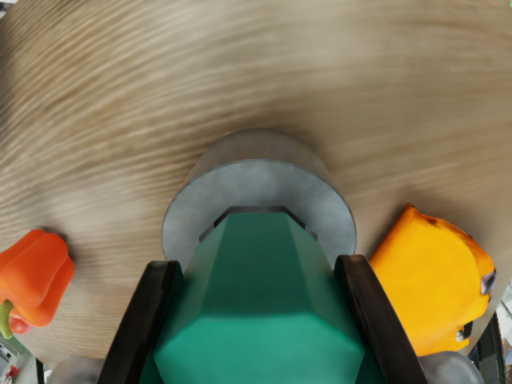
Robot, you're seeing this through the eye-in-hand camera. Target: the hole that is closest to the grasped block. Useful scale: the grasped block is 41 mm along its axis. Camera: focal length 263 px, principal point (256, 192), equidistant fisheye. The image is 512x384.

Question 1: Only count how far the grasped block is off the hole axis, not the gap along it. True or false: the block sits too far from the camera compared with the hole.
False
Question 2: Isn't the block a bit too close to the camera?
Yes
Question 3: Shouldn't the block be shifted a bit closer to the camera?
No
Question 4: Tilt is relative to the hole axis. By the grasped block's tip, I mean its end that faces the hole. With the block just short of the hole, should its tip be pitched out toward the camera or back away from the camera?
Out toward the camera
